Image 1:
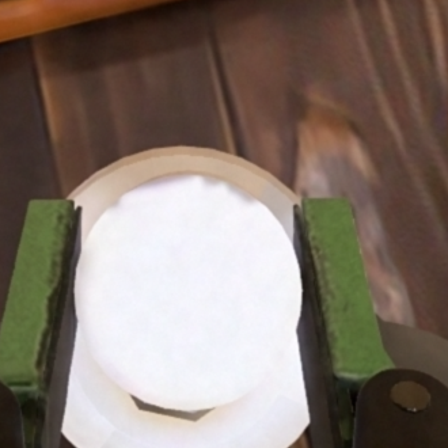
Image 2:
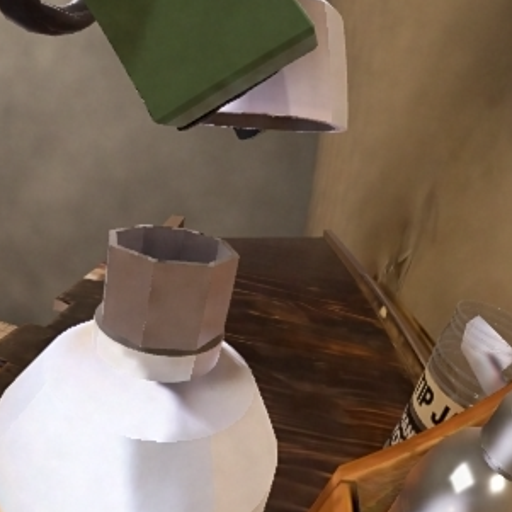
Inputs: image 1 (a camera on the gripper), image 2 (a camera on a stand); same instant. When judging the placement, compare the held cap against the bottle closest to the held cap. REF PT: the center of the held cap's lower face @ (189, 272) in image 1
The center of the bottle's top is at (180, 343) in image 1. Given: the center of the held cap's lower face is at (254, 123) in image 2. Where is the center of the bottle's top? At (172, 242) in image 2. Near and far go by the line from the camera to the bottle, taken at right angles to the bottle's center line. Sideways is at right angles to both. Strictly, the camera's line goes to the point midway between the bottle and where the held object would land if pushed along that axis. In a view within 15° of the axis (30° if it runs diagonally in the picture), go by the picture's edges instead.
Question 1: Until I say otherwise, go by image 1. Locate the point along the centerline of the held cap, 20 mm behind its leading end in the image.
(187, 292)
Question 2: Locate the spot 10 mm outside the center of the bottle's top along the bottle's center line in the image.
(180, 350)
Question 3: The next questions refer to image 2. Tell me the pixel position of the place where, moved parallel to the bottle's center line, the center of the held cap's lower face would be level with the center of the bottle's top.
(235, 261)
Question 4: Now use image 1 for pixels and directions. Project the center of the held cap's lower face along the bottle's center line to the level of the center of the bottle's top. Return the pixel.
(189, 264)
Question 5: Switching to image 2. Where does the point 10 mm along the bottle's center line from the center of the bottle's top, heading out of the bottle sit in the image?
(178, 193)
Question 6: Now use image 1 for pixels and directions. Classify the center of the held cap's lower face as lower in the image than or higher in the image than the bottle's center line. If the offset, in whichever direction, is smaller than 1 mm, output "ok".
Higher
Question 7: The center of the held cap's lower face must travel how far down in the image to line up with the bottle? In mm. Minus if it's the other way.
+14.0
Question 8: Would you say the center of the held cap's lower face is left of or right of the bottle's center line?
Right
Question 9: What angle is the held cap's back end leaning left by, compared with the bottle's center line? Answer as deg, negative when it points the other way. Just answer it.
+1
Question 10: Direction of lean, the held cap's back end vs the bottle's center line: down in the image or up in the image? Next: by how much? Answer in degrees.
Down, 4°
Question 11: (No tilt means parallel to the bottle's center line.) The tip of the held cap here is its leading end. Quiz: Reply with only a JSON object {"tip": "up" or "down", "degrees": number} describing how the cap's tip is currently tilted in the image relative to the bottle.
{"tip": "up", "degrees": 4}
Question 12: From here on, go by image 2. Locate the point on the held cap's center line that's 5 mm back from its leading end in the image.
(254, 94)
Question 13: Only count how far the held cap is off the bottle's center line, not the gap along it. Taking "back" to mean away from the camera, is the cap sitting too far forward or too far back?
too far forward
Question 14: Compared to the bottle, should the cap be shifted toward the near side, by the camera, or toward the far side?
Toward the far side, 5.8 mm.
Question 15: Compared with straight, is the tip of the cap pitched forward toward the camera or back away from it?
The tip is pitched forward toward the camera.
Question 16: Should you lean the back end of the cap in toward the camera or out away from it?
toward
